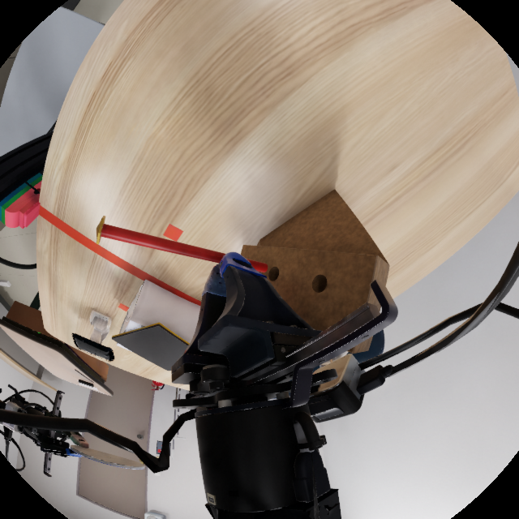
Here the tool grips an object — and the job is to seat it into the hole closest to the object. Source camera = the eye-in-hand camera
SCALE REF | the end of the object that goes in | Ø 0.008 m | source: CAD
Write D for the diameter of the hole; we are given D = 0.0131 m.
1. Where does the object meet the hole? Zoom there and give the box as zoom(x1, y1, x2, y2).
zoom(230, 230, 330, 330)
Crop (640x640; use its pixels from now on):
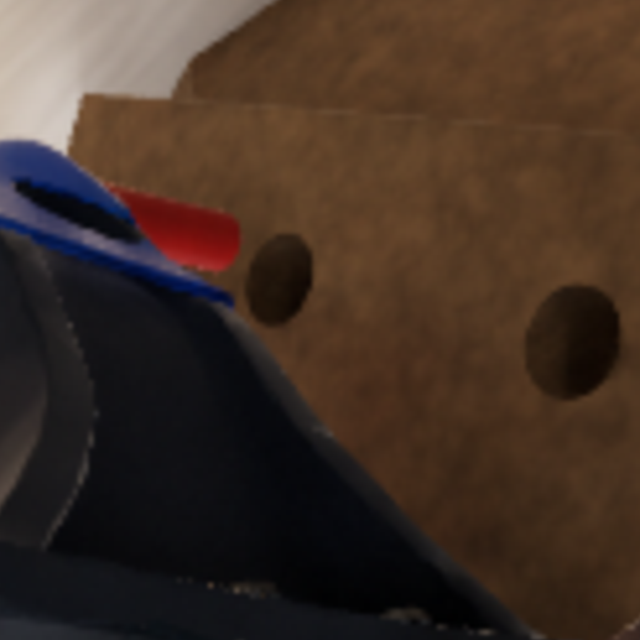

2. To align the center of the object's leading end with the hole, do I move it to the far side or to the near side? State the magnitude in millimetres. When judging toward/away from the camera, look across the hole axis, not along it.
Near side, 2.3 mm

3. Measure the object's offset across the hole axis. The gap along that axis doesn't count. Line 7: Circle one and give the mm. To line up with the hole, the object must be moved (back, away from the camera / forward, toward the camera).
Forward, toward the camera, 2.3 mm

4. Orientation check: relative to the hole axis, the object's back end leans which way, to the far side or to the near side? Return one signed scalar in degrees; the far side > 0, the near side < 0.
-1

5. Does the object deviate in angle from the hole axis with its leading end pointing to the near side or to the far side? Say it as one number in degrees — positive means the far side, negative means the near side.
1

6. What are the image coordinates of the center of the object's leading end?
(232, 244)

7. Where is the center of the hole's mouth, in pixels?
(278, 279)

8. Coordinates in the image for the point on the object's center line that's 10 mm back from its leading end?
(174, 231)

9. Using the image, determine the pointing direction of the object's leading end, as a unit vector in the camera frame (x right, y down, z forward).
[0.76, 0.19, 0.62]

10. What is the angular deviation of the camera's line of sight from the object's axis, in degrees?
50 degrees

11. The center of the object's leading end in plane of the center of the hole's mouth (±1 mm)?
No

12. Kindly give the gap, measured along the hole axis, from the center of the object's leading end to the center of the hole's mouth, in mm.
7.7 mm

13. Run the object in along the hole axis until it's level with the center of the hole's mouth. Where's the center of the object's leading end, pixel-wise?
(274, 257)
